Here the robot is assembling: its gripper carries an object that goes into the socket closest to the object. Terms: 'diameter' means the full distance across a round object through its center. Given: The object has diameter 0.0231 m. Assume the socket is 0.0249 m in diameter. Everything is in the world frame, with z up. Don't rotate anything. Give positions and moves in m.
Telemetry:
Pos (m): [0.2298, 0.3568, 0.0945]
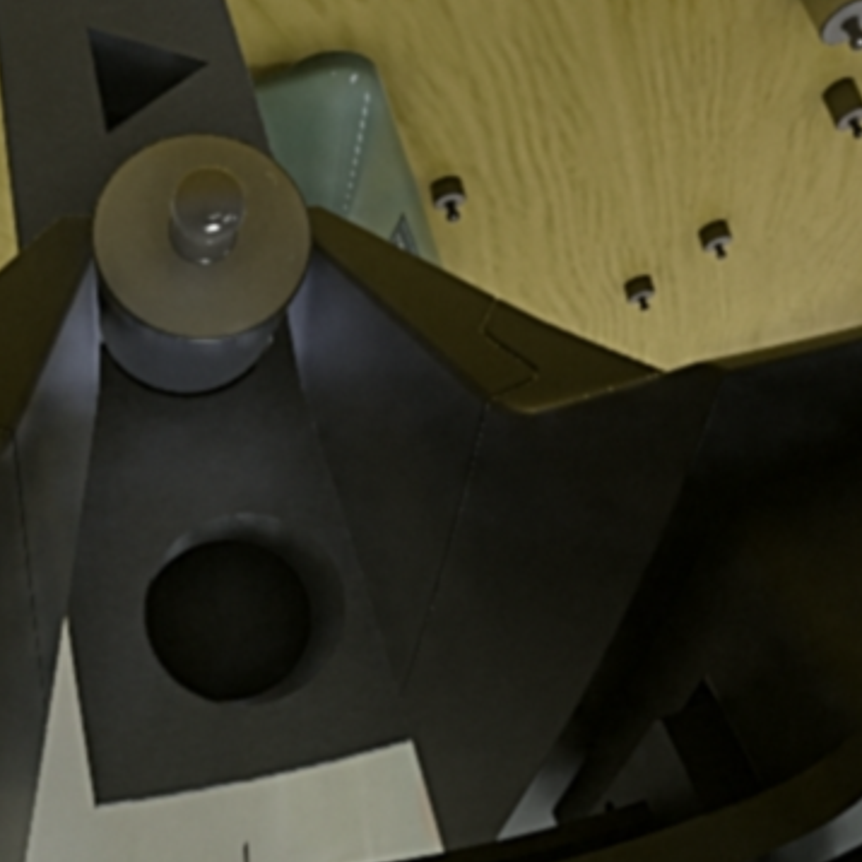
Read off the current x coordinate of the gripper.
0.2298
